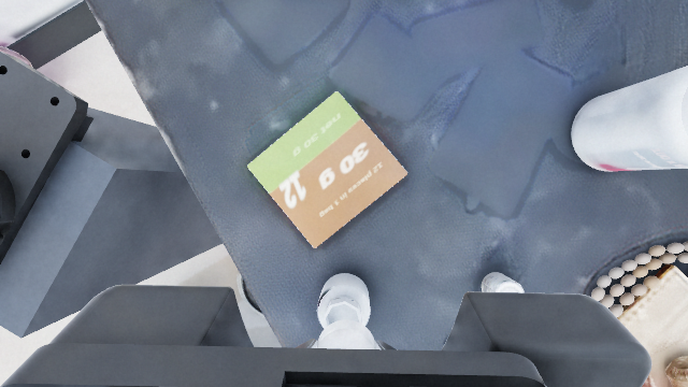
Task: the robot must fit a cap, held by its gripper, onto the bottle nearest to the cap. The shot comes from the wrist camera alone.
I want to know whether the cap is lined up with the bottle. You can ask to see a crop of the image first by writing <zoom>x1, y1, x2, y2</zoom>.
<zoom>270, 237, 420, 387</zoom>
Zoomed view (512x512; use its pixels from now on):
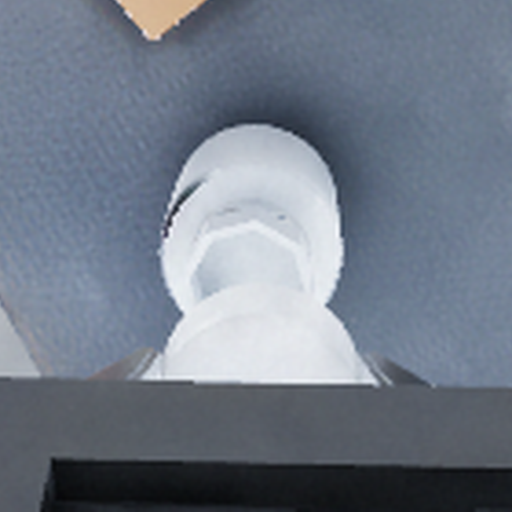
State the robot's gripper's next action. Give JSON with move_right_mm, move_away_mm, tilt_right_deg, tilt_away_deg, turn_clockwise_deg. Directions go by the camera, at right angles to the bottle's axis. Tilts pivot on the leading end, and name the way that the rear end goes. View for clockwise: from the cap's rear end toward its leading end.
{"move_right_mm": -2.6, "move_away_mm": 1.1, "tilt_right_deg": 0, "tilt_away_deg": 2, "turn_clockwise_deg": 0}
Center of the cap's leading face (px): (260, 380)
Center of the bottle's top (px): (247, 287)
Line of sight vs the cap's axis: 24.1°
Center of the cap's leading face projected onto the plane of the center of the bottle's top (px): (263, 281)
